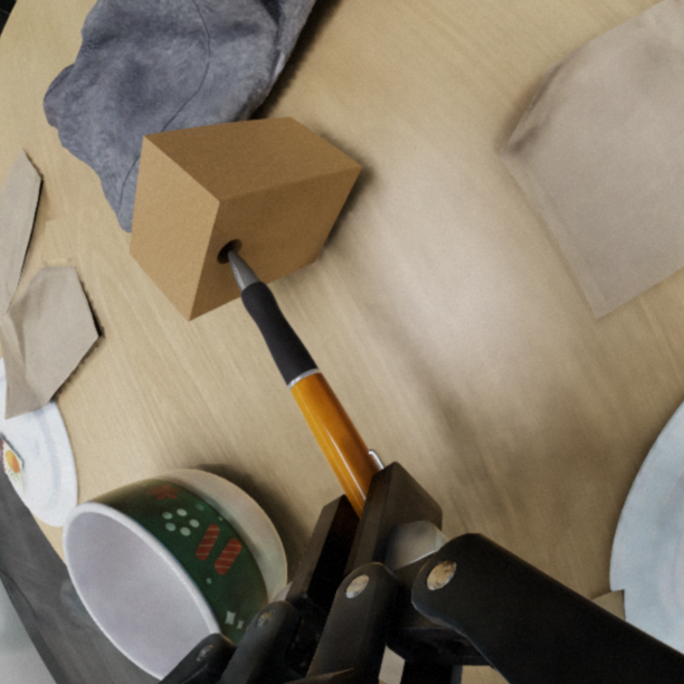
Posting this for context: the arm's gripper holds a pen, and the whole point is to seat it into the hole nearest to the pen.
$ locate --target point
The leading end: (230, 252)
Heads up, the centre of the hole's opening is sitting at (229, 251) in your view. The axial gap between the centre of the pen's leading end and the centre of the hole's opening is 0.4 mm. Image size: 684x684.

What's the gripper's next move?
Swing the pen's tail end 13° toward the top of the picture and 7° to the far side, pivoting on its leading end. Then slide it straight in.
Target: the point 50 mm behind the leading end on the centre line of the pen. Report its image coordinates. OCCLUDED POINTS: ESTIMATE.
(300, 373)
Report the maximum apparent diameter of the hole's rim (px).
32 px
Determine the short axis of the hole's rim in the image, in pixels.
15 px
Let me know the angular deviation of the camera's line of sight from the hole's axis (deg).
61°
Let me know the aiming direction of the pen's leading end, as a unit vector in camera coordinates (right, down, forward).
[-0.45, -0.80, 0.40]
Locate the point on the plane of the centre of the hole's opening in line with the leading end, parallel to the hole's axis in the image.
(230, 251)
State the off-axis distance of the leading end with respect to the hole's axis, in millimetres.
0 mm
